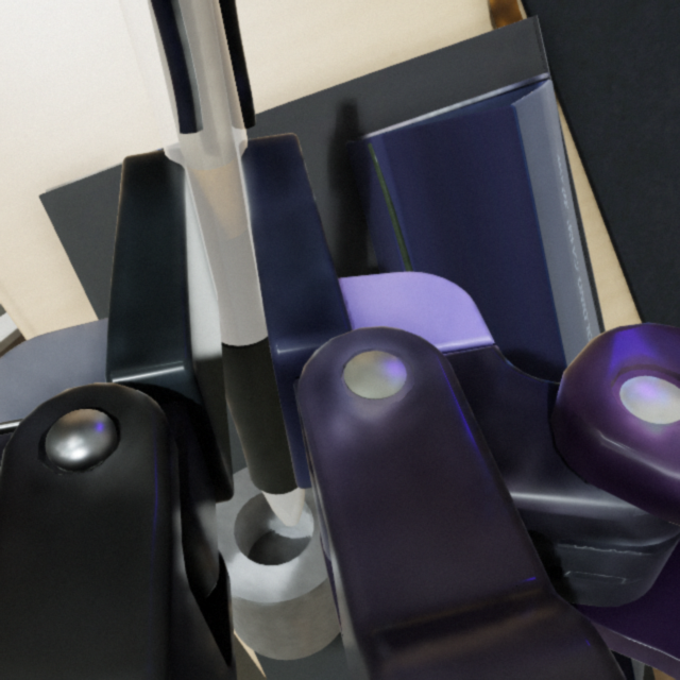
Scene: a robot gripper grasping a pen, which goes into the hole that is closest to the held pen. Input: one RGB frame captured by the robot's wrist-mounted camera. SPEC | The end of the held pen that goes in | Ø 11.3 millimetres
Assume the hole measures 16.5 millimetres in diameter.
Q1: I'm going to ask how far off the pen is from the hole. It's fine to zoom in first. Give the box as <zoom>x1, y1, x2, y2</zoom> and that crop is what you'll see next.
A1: <zoom>160, 410, 390, 640</zoom>
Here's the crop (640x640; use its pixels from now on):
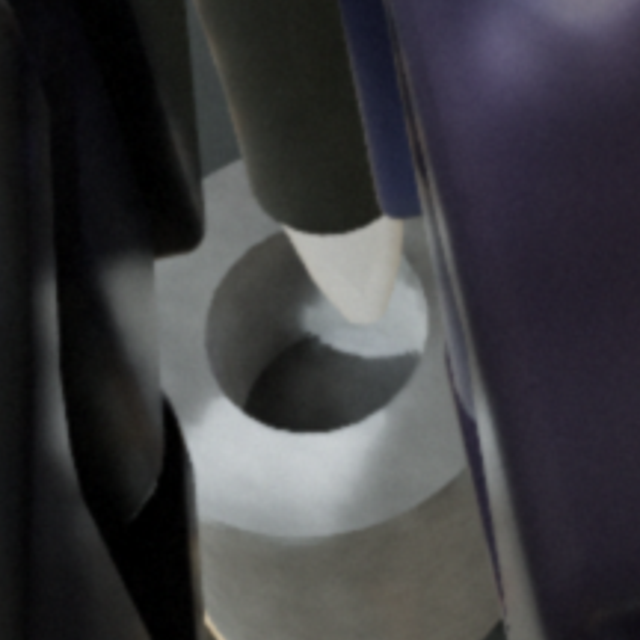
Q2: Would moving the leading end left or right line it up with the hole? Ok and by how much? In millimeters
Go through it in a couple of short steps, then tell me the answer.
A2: Leading end at [364, 302], hole at [316, 324]
Gap along the axis ≈ 3.1 mm
Pushed straight in, it lands at [368, 320]
Its miss has a component of 51.3 px right
Scale that way ≈ 13.56 px/mm
Offset = 51.3 / 13.56 = 3.8 mm
So: 3.8 mm left
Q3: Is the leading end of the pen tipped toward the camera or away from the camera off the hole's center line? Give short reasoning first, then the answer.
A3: If it were straight, the pen would be seen about 26° from end-on
It's seen about 31° from end-on
Its rear end leans 31 - 26 = 5° away from the camera, so its leading end points toward the camera
So: toward
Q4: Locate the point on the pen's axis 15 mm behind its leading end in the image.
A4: [338, 186]
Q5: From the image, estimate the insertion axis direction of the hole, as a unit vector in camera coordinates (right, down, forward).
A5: [0.03, 0.64, 0.77]
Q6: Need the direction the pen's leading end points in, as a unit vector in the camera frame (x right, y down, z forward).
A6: [0.07, 0.71, 0.70]
